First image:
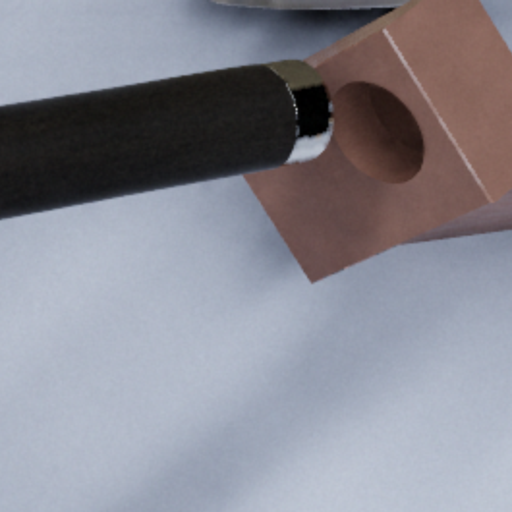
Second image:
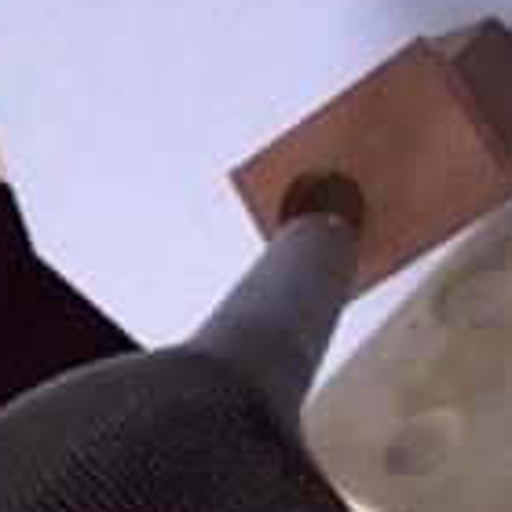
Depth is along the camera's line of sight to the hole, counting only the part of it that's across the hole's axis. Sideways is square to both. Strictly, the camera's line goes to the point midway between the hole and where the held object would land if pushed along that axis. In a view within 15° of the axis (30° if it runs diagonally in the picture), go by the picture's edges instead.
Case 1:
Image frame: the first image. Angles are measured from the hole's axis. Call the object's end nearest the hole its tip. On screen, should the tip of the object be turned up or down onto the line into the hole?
up
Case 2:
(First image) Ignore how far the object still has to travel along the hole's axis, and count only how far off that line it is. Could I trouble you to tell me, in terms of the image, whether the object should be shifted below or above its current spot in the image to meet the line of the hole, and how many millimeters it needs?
Below, 11.2 mm
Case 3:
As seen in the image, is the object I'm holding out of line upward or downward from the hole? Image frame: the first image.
upward
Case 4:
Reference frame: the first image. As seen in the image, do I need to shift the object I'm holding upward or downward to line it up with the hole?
downward
